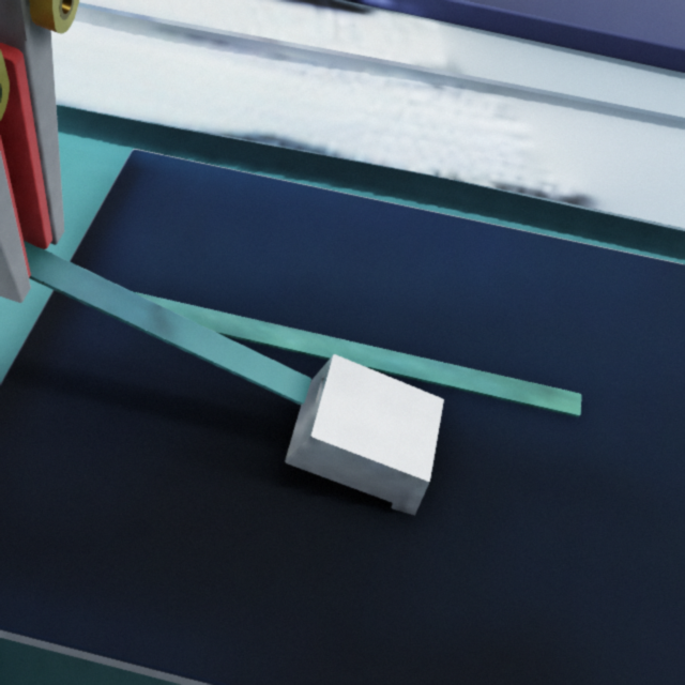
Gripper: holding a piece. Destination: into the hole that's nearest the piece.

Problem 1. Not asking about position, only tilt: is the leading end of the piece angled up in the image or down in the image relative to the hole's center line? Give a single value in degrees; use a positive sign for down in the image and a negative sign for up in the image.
3.7
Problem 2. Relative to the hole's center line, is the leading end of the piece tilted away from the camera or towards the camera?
Away
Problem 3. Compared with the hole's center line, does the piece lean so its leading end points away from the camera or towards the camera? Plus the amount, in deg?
Away, 6.2 degrees
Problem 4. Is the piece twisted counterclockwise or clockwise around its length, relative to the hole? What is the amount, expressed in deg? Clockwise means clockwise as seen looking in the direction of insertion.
Clockwise, 1.6 degrees
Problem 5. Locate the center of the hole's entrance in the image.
(320, 389)
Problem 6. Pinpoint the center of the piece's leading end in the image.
(306, 392)
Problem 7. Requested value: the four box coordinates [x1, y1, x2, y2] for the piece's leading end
[301, 378, 312, 406]
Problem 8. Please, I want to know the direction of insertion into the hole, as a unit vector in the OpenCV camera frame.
[0.90, 0.38, 0.21]
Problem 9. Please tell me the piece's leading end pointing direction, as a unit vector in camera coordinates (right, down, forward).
[0.85, 0.43, 0.30]
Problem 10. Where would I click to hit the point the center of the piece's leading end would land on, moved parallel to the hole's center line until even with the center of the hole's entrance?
(314, 395)
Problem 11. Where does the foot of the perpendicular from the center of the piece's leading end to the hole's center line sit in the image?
(312, 386)
